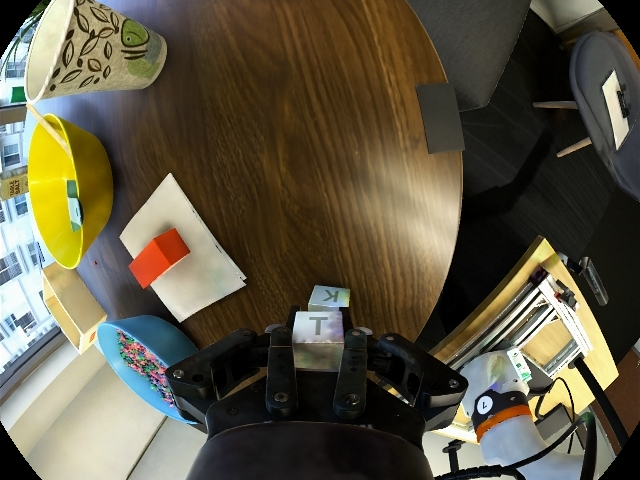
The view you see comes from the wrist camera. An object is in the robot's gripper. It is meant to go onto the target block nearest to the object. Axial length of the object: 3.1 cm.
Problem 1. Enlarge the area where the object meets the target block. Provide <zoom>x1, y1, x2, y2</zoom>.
<zoom>240, 250, 390, 400</zoom>
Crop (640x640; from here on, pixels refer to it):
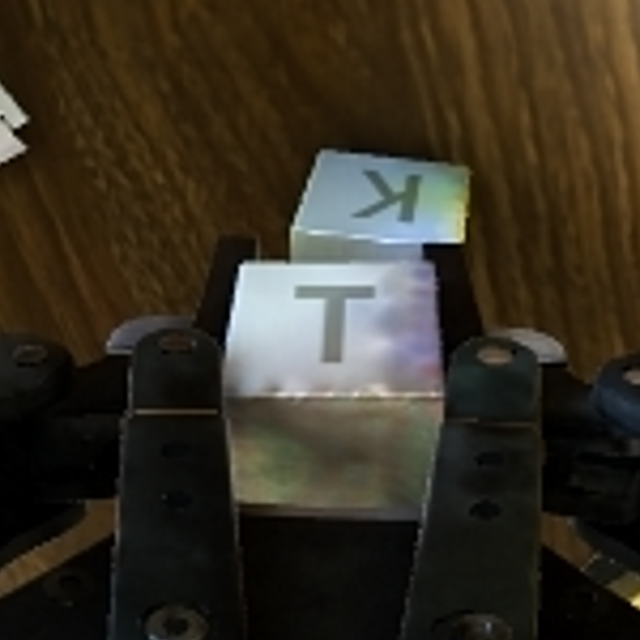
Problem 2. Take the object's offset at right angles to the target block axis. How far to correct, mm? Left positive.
-4.1 mm
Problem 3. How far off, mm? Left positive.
4.1 mm
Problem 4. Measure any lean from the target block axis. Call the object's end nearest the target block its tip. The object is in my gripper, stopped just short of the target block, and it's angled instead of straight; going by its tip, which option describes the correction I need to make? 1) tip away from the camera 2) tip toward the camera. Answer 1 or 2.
2
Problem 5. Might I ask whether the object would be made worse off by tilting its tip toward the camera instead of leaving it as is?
No
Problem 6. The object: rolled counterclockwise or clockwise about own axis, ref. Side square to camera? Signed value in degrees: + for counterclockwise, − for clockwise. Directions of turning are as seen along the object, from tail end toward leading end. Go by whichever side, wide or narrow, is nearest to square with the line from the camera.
3
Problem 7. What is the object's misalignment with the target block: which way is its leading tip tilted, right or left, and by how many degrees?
Left, 8 degrees
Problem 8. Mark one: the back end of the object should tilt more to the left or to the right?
left
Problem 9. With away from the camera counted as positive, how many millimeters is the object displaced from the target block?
-8.9 mm
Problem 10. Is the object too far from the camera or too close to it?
Too close to the camera, by 8.9 mm.
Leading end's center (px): (338, 335)
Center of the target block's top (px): (370, 305)
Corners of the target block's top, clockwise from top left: (288, 229), (461, 249), (447, 375), (288, 355)
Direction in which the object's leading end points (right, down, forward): [0.03, -0.33, 0.95]
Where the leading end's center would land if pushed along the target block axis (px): (357, 262)
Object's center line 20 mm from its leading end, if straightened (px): (314, 422)
